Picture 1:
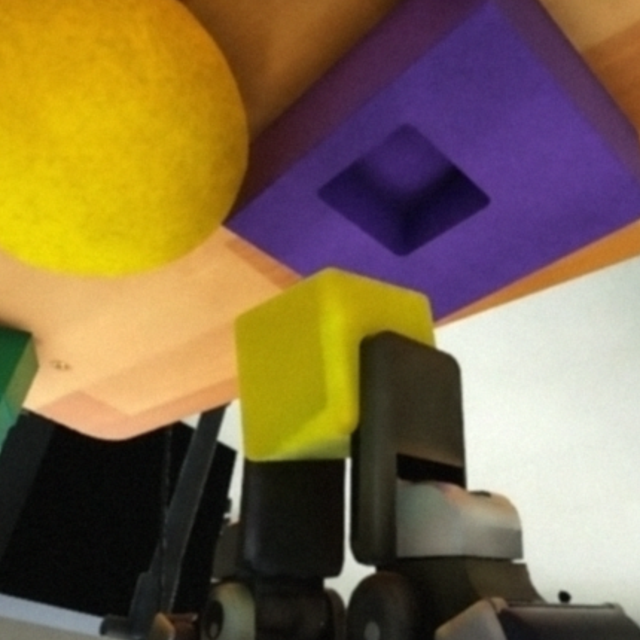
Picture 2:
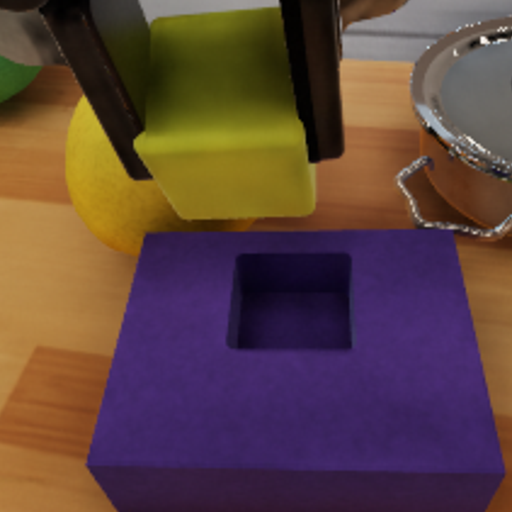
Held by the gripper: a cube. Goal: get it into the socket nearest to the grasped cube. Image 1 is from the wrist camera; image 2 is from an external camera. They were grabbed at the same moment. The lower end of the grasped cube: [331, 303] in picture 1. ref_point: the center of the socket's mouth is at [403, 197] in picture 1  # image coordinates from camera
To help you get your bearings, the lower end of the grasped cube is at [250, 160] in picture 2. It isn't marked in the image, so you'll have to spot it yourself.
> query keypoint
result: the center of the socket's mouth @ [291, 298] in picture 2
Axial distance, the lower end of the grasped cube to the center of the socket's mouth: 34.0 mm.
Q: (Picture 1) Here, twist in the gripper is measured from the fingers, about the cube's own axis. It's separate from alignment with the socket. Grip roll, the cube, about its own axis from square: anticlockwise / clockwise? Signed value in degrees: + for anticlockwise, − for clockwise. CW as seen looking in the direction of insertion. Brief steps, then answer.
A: Across its leading end, its midline runs from [285, 325] to [384, 278]
Square in the fingers, that would run from [289, 326] to [380, 277]
So it's rolled about 4° clockwise
Final answer: -4

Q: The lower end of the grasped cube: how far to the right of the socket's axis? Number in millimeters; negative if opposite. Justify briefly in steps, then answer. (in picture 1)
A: Leading end at [331, 303], socket at [403, 197]
Gap along the axis ≈ 34.0 mm
Pushed straight in, it lands at [346, 188]
Its miss has a component of 57.7 px to the left
Scale that way ≈ 4.26 px/mm
Offset = 57.7 / 4.26 = 13.5 mm
Final answer: -13.5

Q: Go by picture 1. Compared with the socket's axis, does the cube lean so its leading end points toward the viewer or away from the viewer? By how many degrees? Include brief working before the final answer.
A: If it were straight, the cube would be seen about 53° from end-on
It's seen about 70° from end-on
Its back end leans 70 - 53 = 17° away from the viewer, so its leading end points toward the viewer
Final answer: 17° toward

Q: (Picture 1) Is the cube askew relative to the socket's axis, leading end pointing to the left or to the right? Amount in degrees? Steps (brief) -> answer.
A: Leading end at [331, 303]
20 mm back along its center line: [343, 400]
If it were straight, that would be at [320, 389]
The difference has a component of 23.0 px to the right
At about 5.32 px/mm, that's 23.0 / 5.32 = 4.3 mm
Its back end leans asin(4.3 / 20) = 12° that way, so its leading end points to the left
Final answer: 12° left

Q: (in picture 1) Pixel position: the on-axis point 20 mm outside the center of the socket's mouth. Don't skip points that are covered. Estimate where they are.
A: [400, 261]

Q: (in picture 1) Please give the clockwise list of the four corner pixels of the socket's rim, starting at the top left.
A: [313, 193], [407, 120], [494, 201], [400, 259]

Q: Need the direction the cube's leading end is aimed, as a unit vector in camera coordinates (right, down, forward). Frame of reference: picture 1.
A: [-0.14, -0.95, 0.29]

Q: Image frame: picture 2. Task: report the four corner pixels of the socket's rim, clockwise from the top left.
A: [235, 253], [351, 252], [357, 349], [225, 349]

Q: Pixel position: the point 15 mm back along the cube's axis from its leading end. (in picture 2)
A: [235, 120]

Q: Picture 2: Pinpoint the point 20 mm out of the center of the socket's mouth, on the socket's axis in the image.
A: [288, 241]

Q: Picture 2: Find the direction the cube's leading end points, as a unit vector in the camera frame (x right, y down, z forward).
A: [0.16, 0.35, 0.92]

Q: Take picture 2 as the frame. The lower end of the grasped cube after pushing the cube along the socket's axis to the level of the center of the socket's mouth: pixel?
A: [261, 265]

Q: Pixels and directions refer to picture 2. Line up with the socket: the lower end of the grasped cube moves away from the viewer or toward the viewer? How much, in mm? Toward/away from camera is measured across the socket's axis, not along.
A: 11.6 mm toward

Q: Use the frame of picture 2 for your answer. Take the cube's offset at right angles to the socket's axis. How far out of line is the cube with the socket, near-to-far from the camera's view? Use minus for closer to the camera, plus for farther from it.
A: +11.6 mm
